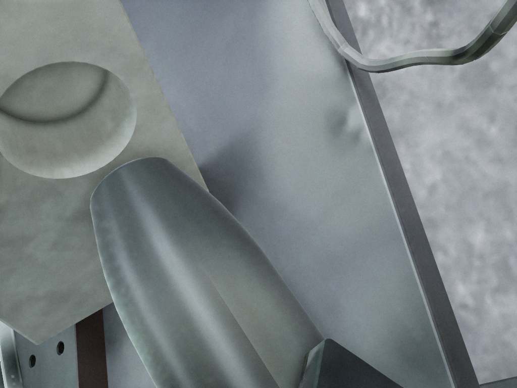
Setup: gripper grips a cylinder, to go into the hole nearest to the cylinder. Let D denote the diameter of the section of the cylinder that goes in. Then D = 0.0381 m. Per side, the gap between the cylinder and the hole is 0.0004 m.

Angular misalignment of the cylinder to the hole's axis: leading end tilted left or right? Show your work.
Leading end at (131, 184)
50 mm back along its center line: (226, 338)
If it were straight, that would be at (204, 330)
The difference has a component of 19.5 px right
At about 4.43 px/mm, that's 19.5 / 4.43 = 4.4 mm
Its rear end leans asin(4.4 / 50) = 5° that way, so its leading end points left
Final answer: Left
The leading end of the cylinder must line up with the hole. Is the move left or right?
Left
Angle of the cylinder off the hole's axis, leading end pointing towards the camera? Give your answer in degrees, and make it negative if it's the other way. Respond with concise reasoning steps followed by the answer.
If it were straight, the cylinder would be seen about 45° from end-on
It's seen about 60° from end-on
Its rear end leans 60 - 45 = 15° farther from the camera, so its leading end points closer to the camera
Final answer: 15
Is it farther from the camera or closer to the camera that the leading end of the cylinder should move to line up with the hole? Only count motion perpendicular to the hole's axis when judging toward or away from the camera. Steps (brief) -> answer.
Leading end at (131, 184), hole at (69, 124)
Gap along the axis ≈ 20.3 mm
Pushed straight in, it lands at (109, 141)
Its miss has a component of 31.0 px farther from the camera
Scale that way ≈ 2.79 px/mm
Offset = 31.0 / 2.79 = 11.1 mm
Final answer: Closer
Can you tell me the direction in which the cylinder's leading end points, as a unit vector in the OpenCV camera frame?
[-0.55, -0.75, 0.36]
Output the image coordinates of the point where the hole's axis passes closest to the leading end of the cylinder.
(88, 169)
